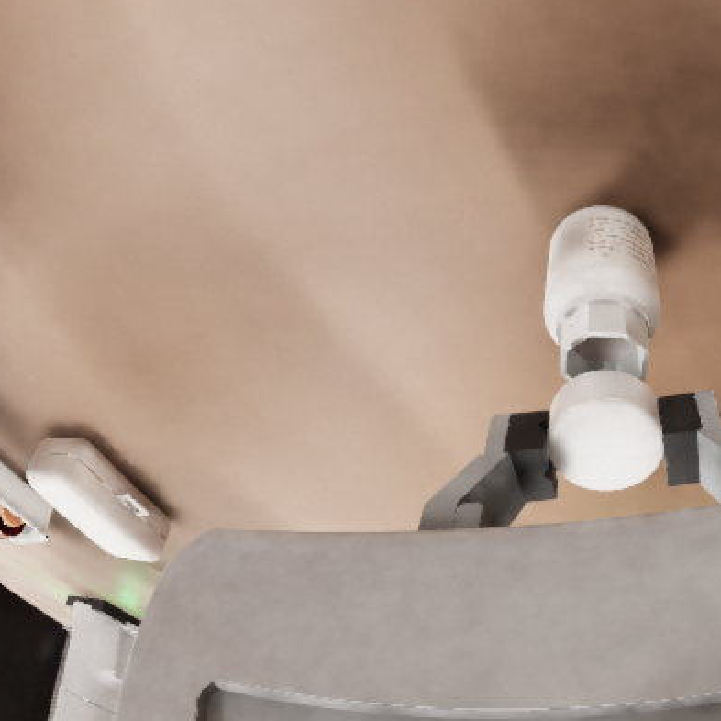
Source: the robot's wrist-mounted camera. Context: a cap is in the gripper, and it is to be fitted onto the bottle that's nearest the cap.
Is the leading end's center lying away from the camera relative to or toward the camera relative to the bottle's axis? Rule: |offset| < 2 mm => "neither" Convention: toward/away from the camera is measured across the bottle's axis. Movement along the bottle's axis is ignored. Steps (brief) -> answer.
Leading end at (605, 416), bottle at (604, 364)
Gap along the axis ≈ 6.5 mm
Pushed straight on, it lands at (604, 397)
Its miss has a component of 33.2 px away from the camera
Scale that way ≈ 2.49 px/mm
Offset = 33.2 / 2.49 = 13.3 mm
Answer: away
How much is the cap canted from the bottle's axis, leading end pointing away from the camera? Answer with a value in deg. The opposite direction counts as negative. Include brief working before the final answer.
Leading end at (605, 416)
10 mm back along its center line: (605, 439)
If it were straight, that would be at (606, 446)
The difference has a component of 6.1 px toward the camera
At about 2.27 px/mm, that's 6.1 / 2.27 = 2.7 mm
Its tail end leans asin(2.7 / 10) = 16° that way, so its leading end points away from the camera
Answer: 16
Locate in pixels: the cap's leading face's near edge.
(604, 369)
